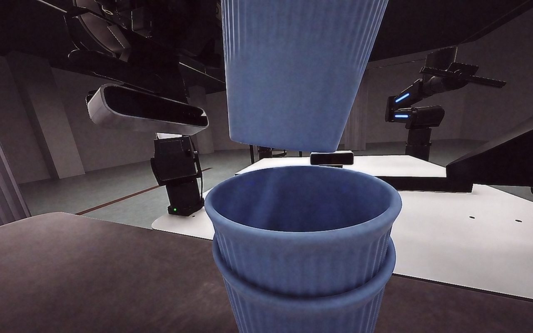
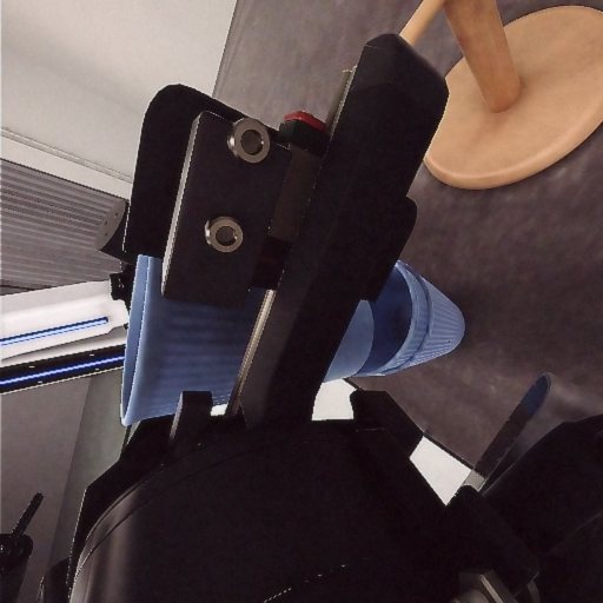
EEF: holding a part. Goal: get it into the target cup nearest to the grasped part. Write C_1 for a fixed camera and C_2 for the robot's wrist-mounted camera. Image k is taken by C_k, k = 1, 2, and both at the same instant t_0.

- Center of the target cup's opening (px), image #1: [292, 183]
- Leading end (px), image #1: [281, 145]
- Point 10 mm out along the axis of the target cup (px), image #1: [291, 163]
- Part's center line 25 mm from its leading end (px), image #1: [287, 97]
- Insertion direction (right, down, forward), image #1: [0.08, 0.98, 0.21]
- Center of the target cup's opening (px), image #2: [354, 311]
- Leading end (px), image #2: [339, 329]
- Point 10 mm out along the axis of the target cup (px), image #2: [345, 309]
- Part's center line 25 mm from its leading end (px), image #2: [305, 327]
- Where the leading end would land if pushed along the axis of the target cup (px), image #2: [357, 331]
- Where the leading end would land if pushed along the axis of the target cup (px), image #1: [283, 176]

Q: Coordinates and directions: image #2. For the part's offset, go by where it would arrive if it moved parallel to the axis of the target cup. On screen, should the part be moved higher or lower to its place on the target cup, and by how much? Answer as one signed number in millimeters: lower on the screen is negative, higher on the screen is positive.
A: +12.7 mm

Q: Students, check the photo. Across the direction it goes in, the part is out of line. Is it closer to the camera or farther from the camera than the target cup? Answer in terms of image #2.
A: Closer

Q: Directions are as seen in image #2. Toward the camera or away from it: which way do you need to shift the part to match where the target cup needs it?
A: Away

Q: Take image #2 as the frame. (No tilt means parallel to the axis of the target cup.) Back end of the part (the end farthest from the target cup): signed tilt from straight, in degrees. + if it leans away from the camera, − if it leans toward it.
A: 11.0°

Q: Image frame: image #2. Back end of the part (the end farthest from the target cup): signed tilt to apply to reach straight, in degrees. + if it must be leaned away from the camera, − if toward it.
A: -11.0°

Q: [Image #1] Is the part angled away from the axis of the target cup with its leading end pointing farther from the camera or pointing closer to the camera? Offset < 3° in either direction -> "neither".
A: neither

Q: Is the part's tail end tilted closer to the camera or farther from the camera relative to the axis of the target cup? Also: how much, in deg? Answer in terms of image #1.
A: 2.0° farther
